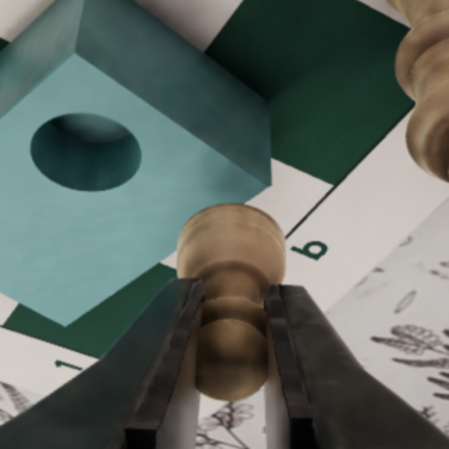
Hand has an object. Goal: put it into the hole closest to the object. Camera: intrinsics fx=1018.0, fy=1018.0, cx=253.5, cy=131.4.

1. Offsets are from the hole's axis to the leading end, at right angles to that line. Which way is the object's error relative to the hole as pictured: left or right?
Right
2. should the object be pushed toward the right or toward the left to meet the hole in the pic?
toward the left
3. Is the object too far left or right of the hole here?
right
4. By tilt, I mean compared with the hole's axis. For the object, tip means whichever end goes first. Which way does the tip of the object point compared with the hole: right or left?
Right
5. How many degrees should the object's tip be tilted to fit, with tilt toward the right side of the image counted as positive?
-2°
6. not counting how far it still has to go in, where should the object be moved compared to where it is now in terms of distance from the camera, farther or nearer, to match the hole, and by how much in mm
nearer, 4.6 mm
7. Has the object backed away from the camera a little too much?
Yes
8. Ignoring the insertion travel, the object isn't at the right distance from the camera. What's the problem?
It's too far from the camera.
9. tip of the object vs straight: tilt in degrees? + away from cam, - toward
+10°
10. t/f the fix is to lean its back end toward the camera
false
